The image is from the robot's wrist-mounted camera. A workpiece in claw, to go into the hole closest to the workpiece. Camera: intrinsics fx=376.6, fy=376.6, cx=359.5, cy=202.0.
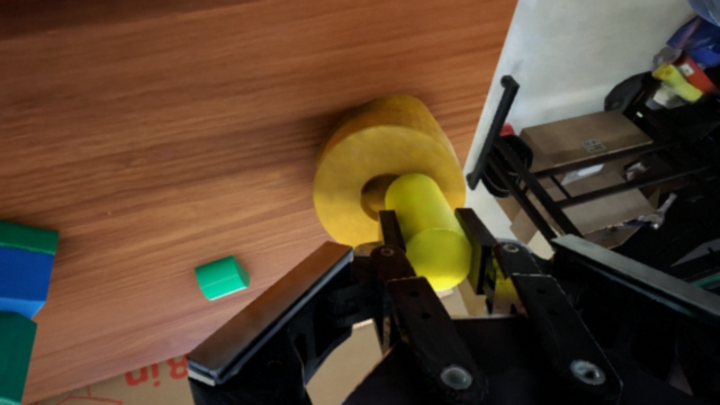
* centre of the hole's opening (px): (388, 199)
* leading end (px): (412, 198)
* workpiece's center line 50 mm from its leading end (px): (430, 249)
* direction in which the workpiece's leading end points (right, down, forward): [-0.02, -0.43, 0.90]
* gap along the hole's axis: 0.16 cm
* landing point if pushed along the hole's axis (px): (412, 197)
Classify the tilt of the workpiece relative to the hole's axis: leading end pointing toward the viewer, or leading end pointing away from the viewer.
away
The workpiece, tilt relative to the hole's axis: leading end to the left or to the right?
left
